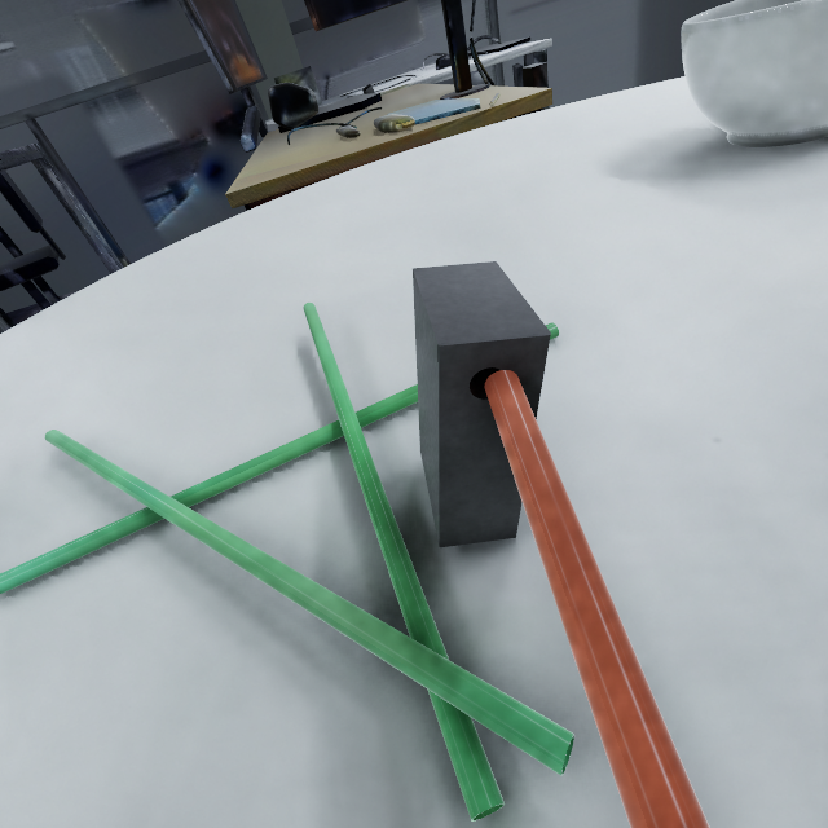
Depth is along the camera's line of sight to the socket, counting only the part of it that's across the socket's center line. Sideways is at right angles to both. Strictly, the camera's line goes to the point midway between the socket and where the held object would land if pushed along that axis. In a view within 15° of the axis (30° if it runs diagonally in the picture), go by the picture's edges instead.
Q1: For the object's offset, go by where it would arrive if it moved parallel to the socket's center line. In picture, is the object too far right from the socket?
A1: Yes
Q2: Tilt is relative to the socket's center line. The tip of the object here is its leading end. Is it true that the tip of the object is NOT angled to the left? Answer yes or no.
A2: yes
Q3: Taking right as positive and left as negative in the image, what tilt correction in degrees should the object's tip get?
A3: -3.4°
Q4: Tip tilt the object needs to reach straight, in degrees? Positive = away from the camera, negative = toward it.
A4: +4.9°
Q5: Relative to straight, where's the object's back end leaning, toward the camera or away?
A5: It's leaning away from the camera.
